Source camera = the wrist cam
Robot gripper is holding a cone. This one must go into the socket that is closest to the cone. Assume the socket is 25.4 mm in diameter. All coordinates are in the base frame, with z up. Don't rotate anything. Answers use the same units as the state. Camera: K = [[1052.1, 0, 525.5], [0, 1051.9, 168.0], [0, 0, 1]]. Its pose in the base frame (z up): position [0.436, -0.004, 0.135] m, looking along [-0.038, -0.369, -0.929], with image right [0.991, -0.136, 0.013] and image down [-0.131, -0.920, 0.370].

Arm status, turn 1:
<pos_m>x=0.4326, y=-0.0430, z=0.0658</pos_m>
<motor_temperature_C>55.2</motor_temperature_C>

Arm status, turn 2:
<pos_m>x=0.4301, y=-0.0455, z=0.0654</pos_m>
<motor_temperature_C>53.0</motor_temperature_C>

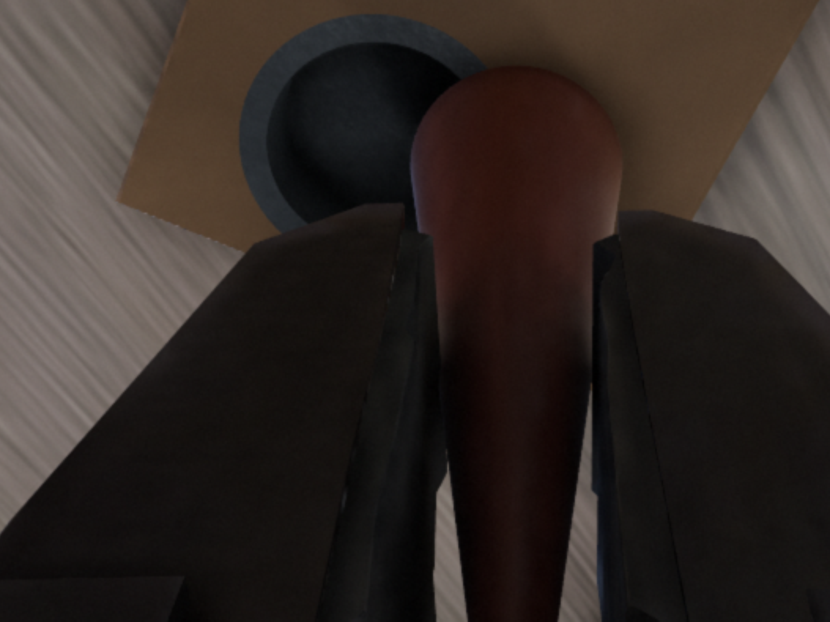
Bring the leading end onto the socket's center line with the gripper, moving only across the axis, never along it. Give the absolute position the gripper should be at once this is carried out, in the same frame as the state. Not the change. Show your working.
Now at x=0.4301, y=-0.0455, z=0.0654
Move by x=-0.0153, y=0.0040, z=0.0000
x: 0.4301 - 0.0153 = 0.4148
y: -0.0455 + 0.0040 = -0.0415
z: 0.0654 + 0.0000 = 0.0654
So: x=0.4148, y=-0.0415, z=0.0654
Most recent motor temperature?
53.0 C
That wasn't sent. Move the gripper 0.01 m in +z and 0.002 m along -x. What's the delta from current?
x=-0.0020, y=0.0000, z=0.0100
